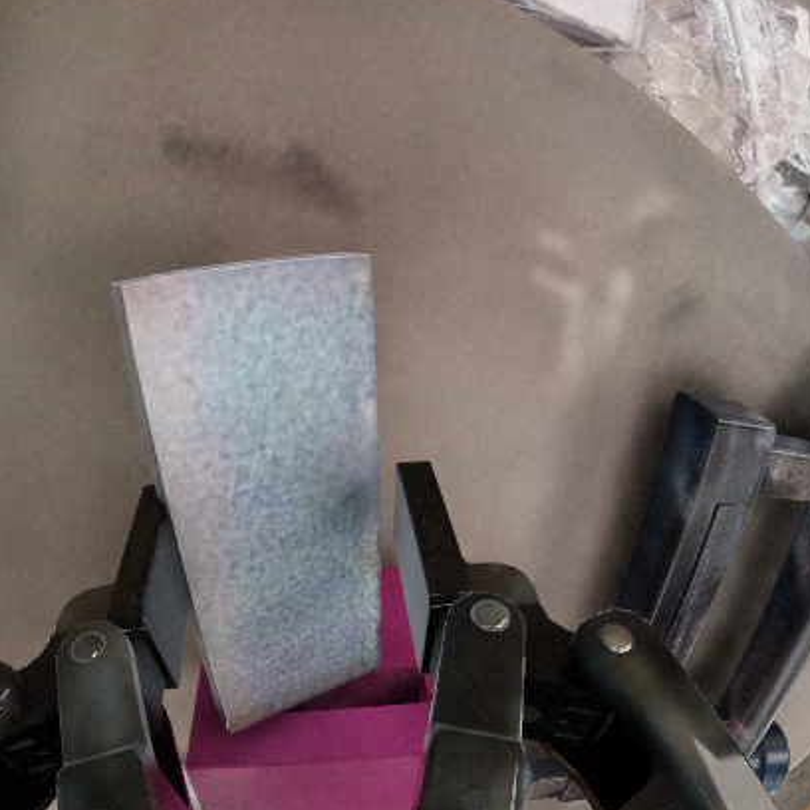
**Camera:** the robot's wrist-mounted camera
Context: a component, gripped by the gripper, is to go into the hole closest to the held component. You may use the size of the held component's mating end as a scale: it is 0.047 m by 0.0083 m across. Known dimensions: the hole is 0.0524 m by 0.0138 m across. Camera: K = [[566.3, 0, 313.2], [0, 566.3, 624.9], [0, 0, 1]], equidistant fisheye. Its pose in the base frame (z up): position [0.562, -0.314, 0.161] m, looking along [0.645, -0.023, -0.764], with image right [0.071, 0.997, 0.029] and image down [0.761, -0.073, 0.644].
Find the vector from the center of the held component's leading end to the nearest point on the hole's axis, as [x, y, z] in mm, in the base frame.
[0.0, 8.0, -0.2]
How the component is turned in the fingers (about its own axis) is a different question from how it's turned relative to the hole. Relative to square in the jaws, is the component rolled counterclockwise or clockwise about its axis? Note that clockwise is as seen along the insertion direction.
Counterclockwise
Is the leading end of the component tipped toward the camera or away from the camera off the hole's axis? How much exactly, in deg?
0°
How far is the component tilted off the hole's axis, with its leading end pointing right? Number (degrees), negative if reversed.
0
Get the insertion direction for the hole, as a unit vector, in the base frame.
[1.00, 0.00, 0.00]
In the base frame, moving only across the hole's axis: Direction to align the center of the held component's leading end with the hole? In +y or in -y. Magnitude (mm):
+y, 8 mm
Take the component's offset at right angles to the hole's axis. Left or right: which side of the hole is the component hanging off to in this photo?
left
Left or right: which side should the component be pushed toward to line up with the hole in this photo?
right
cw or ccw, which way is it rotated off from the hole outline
ccw
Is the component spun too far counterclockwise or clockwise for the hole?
Counterclockwise
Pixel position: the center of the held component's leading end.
(302, 691)
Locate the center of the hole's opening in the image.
(331, 691)
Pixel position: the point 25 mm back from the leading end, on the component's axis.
(293, 621)
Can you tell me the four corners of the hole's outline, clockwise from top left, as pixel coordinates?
(238, 679), (421, 666), (430, 702), (235, 715)
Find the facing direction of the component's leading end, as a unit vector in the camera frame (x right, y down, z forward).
[0.07, 0.76, 0.65]
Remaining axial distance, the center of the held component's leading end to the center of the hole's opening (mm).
1 mm
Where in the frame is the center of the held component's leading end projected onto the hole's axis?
(331, 688)
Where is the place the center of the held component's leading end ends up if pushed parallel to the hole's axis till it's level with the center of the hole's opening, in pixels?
(302, 693)
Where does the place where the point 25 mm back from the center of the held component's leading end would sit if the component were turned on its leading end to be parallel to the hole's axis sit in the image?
(293, 621)
